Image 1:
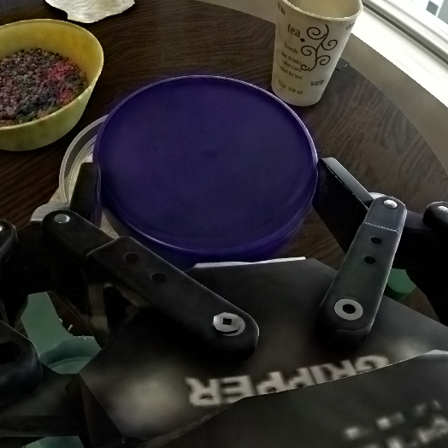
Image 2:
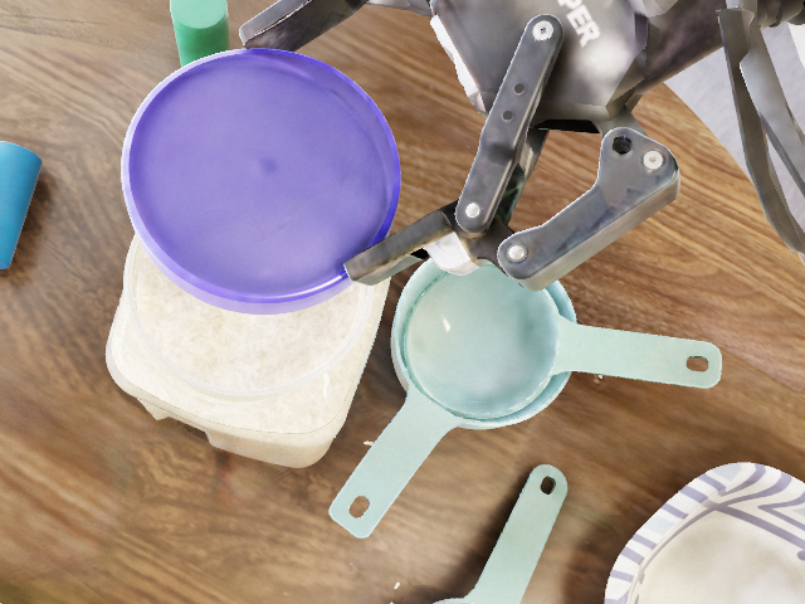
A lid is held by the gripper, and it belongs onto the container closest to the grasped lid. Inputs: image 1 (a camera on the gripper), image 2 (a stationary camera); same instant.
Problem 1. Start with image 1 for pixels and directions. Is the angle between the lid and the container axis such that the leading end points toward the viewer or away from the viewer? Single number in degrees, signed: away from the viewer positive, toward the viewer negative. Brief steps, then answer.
If it were straight, the lid would be seen about 37° from end-on
It's seen about 36° from end-on
Its rear end leans 37 - 36 = 1° toward the viewer, so its leading end points away from the viewer
Final answer: 1

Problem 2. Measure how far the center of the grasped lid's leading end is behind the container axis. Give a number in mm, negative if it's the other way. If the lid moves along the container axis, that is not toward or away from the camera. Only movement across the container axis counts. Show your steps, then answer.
Image 1: leading end at (205, 172), container at (149, 168)
Image 2: leading end at (263, 185), container at (251, 274)
Let g be the gap along the axis, d the offset away from image 1's camera, and s the offset to the right in image 1
s ≈ 25.7 mm
In image 1 it looks -2.6 mm out along the axis: 0.61 g + 0.79 d - 0.08 s = -2.6
In image 2 it looks 7.9 mm across the axis (right is positive): -0.99 d - 0.16 s = 7.9
Solving: g = 14.8 mm, d = -12.1 mm
Final answer: -12.1
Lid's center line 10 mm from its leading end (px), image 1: (207, 157)
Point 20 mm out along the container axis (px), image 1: (148, 140)
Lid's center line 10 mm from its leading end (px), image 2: (263, 174)
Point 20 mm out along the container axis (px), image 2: (249, 257)
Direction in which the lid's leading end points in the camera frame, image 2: [-0.15, 0.27, 0.95]
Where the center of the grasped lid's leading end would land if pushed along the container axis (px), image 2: (264, 201)
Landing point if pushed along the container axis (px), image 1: (203, 191)

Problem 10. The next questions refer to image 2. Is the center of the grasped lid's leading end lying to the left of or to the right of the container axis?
Right
